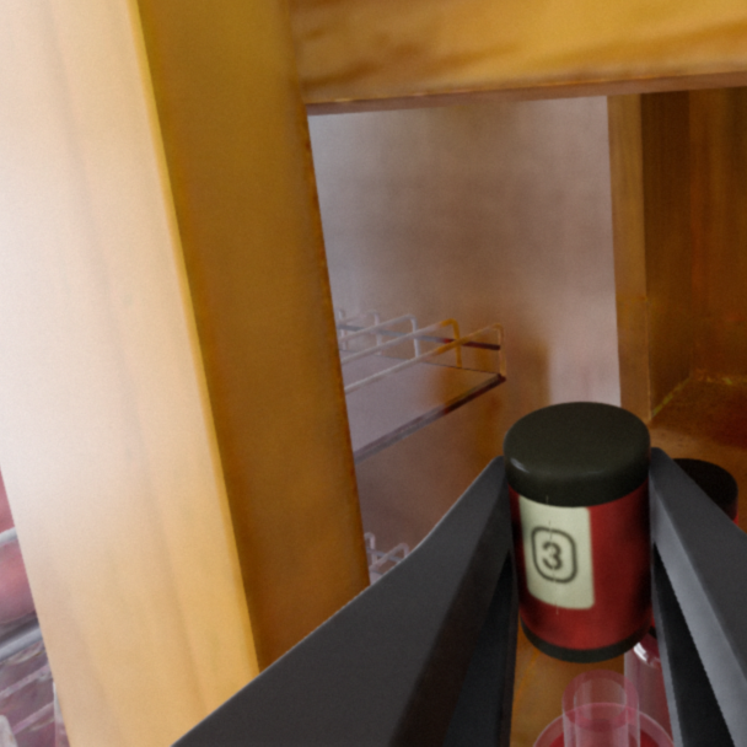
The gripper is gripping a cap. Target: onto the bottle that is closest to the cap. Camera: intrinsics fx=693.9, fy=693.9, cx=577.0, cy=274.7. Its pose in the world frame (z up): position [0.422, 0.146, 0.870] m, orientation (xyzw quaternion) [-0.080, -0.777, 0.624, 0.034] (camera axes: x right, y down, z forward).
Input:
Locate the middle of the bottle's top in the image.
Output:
(600, 698)
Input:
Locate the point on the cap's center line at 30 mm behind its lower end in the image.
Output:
(576, 442)
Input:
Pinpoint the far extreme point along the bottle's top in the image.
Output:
(598, 669)
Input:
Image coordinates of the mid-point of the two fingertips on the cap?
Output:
(579, 482)
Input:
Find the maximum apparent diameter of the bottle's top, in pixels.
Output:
77 px
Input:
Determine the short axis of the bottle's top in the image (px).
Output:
62 px
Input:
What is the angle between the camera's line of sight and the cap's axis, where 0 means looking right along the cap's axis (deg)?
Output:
48 degrees
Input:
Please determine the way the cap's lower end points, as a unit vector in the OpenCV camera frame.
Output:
[0.05, 0.96, 0.27]
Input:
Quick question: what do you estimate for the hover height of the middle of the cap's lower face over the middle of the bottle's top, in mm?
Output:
19 mm
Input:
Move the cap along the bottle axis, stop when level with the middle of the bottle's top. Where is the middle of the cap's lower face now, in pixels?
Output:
(591, 706)
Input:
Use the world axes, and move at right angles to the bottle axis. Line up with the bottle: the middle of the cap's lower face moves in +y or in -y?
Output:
-y
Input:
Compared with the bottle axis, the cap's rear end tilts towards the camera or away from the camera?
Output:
Towards
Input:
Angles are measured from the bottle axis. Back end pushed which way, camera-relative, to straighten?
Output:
Away from the camera.
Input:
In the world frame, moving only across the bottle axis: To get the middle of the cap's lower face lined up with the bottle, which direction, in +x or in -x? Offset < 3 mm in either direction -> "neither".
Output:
neither
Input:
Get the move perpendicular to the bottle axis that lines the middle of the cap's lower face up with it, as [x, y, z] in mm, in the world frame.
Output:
[-1.7, -1.3, 0.0]
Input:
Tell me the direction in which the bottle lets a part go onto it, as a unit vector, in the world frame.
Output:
[0.00, 0.00, -1.00]
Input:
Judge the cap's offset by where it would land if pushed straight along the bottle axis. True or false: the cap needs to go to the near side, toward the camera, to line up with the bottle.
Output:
False
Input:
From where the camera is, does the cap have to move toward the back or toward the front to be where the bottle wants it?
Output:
back
